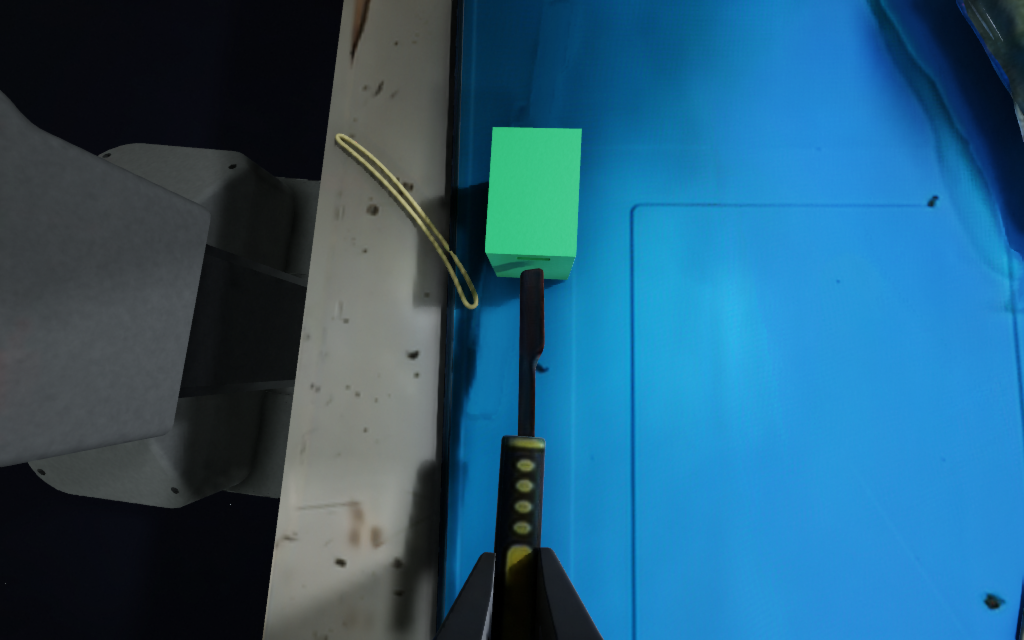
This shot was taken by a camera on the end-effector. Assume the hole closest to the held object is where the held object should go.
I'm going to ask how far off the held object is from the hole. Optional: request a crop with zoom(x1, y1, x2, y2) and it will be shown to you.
zoom(440, 250, 620, 430)
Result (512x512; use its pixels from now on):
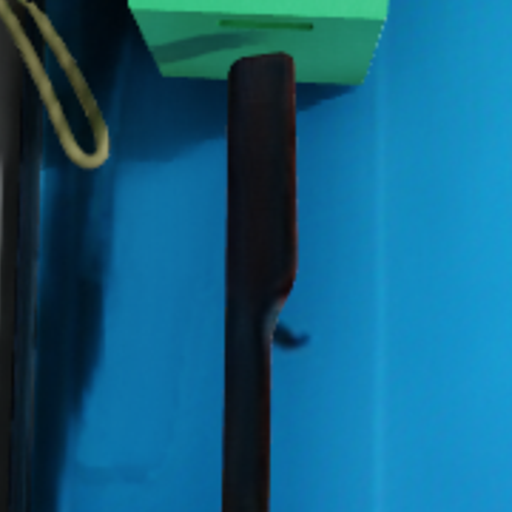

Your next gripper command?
Tilt the held object's rear end 7 deg away from the camera, pivoting on its leading end. Turn it 3 deg counterclockwise, as seen from its rear end. Shift the held object 1.6 mm towards the camera. Then push it straight in.

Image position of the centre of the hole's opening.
(264, 25)

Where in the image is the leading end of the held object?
(264, 52)

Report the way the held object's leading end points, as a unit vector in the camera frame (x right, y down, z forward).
[0.06, -0.97, 0.22]

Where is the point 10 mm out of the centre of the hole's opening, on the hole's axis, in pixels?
(259, 129)

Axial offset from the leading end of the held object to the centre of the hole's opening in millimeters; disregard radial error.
2.3 mm

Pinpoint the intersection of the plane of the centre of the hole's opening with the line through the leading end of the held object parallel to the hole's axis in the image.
(265, 28)

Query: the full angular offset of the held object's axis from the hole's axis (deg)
7
